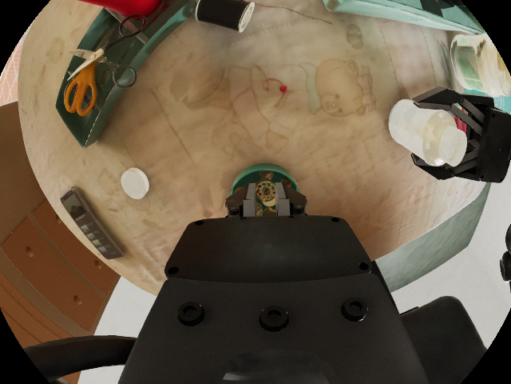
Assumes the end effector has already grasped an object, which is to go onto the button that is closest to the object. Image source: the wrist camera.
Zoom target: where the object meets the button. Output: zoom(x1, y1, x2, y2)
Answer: zoom(210, 130, 310, 230)
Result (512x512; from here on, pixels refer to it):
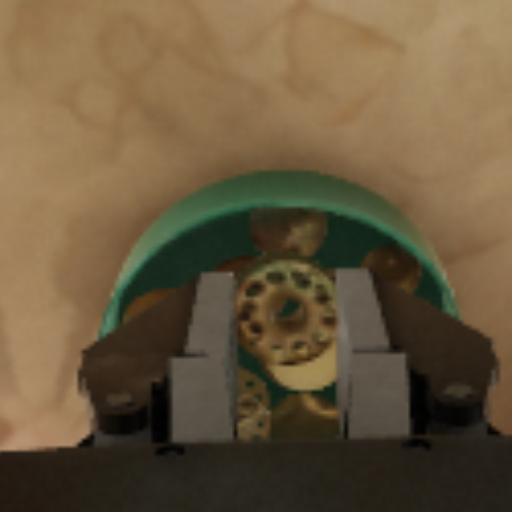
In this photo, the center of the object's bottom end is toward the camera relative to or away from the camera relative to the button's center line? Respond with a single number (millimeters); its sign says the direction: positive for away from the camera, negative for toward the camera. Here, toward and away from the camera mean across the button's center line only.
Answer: -0.7
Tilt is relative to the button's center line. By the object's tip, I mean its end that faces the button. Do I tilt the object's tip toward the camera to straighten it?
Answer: Yes.
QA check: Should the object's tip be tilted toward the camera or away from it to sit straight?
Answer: The tip should be tilted 15° toward the camera.
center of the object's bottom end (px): (284,301)
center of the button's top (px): (288,229)
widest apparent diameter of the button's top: 79 px
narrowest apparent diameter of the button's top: 70 px
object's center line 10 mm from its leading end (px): (284,314)
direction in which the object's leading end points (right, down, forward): [0.04, -0.26, 0.96]
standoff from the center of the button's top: 33.9 mm
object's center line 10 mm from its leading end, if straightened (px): (286,327)
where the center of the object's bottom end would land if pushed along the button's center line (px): (279,226)
